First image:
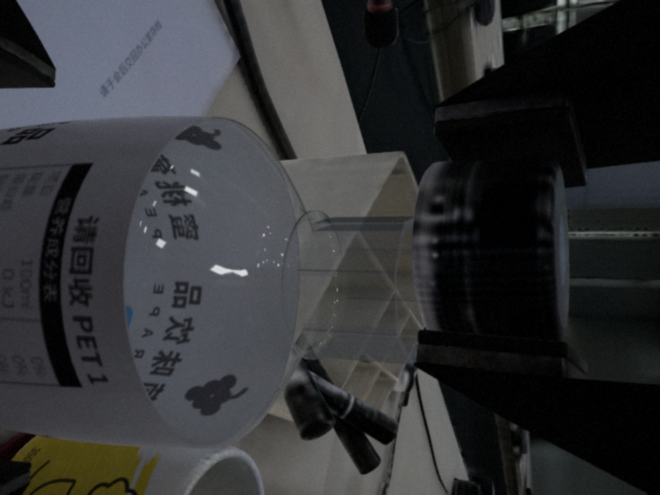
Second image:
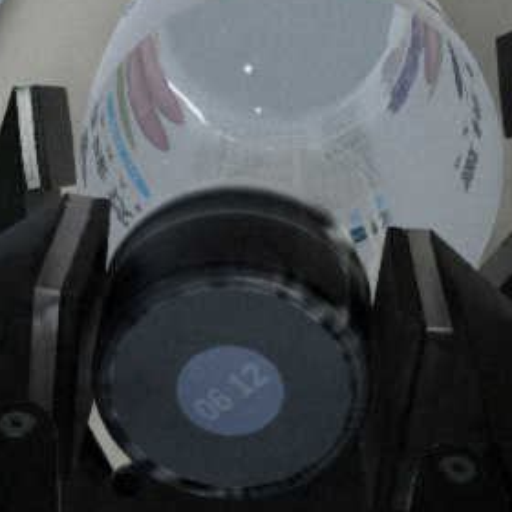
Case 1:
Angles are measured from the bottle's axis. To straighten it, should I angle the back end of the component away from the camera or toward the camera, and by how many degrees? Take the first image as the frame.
Away from the camera, 6 degrees
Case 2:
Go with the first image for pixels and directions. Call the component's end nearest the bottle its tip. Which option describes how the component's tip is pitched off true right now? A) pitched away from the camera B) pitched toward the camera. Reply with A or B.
A
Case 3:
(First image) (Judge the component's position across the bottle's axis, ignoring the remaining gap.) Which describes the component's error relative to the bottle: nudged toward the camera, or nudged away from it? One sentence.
It's nudged away from the camera.
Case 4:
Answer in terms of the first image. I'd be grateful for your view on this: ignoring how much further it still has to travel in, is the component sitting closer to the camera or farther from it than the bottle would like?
farther
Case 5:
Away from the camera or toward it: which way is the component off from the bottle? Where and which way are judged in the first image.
away
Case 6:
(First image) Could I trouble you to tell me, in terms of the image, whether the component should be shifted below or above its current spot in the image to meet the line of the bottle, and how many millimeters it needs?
Below, 6 mm
